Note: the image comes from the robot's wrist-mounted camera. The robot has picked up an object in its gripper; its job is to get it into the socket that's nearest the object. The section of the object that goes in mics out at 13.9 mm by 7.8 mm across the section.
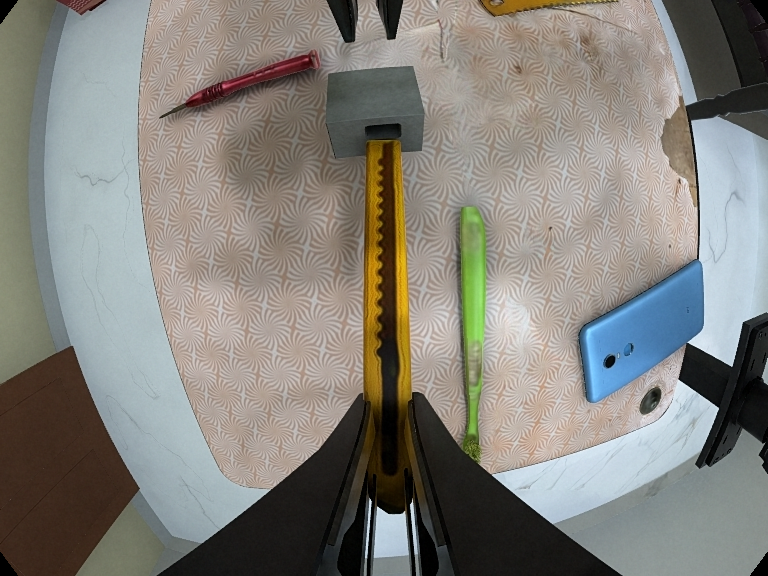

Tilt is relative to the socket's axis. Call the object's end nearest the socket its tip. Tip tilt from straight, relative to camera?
3.1° away from the camera.

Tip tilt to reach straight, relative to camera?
3.1° toward the camera.

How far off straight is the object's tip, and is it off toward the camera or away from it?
3.1°, away from the camera

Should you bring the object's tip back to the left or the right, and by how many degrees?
The left, 3.3°

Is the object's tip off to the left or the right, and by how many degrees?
The right, 3.3°

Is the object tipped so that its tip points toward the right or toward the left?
Its tip points toward the right.

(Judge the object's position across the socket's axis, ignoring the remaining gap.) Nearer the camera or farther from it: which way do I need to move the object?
Nearer the camera.

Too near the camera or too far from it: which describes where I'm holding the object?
Too far from it.
